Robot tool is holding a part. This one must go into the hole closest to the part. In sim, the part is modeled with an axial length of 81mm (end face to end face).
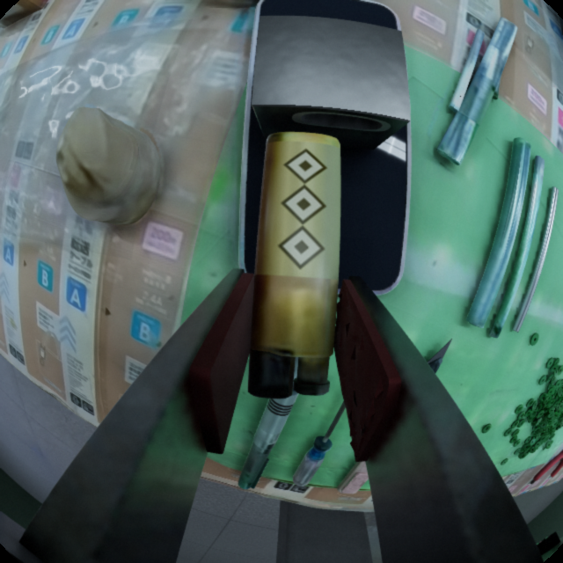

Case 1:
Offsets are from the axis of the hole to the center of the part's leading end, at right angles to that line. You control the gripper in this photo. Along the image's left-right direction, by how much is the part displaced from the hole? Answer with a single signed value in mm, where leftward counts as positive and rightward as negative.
+13 mm
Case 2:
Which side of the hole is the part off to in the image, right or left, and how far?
Left, 13 mm
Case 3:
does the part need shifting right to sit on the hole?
yes
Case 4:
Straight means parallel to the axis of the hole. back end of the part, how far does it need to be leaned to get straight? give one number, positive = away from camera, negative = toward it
+17°
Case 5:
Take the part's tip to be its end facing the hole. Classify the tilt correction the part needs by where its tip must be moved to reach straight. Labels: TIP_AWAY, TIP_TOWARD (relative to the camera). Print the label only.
TIP_TOWARD
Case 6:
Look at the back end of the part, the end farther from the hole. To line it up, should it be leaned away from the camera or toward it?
Away
